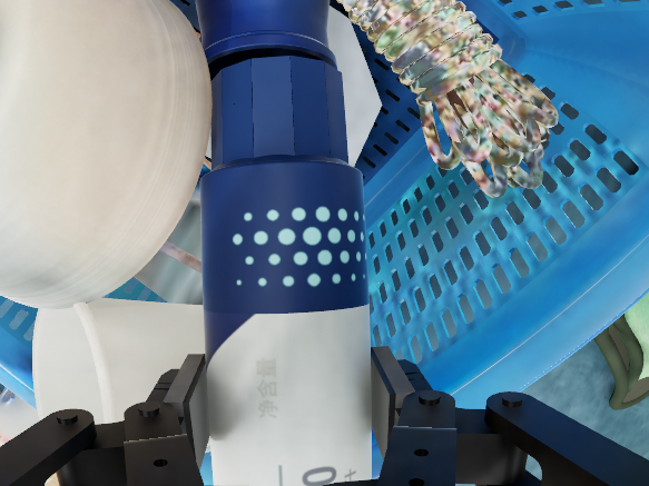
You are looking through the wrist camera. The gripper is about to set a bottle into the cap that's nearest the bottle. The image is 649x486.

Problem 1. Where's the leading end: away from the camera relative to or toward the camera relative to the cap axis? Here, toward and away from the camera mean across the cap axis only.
toward
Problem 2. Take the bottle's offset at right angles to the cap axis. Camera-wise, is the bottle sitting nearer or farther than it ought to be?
nearer
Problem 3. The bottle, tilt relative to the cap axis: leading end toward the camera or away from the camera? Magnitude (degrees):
toward, 1.0 degrees
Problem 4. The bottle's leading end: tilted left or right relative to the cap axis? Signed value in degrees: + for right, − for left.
0.3
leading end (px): (277, 82)
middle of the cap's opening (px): (265, 76)
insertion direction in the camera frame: [-0.04, -0.99, 0.14]
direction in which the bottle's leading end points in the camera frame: [-0.04, -0.99, 0.12]
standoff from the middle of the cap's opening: 5.3 mm
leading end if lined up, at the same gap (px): (266, 91)
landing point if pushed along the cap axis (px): (276, 67)
